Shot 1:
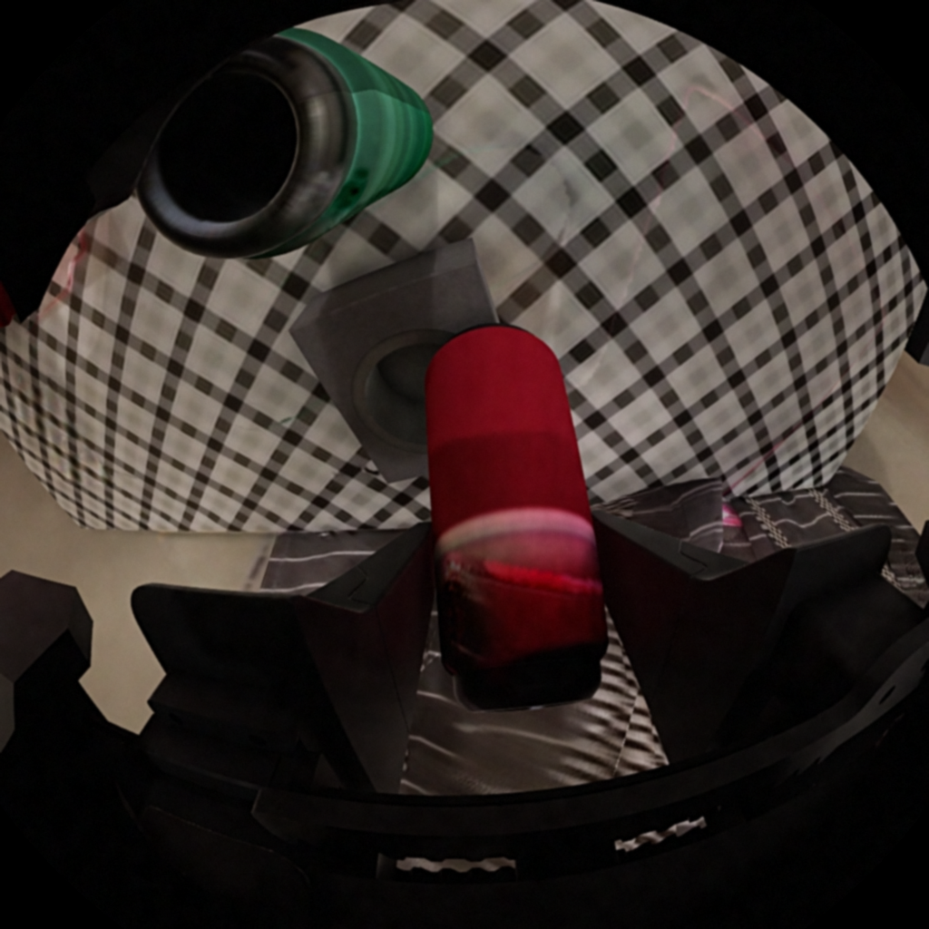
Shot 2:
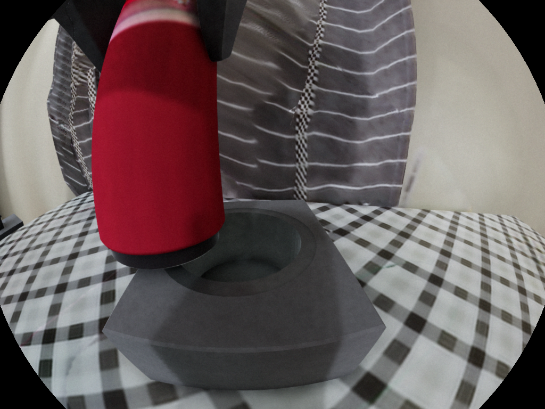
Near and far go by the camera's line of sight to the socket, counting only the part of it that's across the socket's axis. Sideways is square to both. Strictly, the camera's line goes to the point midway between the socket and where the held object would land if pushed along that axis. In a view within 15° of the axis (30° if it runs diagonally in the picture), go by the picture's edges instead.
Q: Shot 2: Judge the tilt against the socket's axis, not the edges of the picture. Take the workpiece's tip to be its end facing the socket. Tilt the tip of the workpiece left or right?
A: Right
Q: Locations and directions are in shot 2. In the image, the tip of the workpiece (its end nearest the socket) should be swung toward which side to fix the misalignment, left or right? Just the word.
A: right
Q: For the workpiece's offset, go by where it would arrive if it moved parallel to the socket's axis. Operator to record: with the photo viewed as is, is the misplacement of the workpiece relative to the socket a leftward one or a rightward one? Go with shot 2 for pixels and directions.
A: Leftward
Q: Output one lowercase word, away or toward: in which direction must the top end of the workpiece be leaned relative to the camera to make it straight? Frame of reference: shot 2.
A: toward
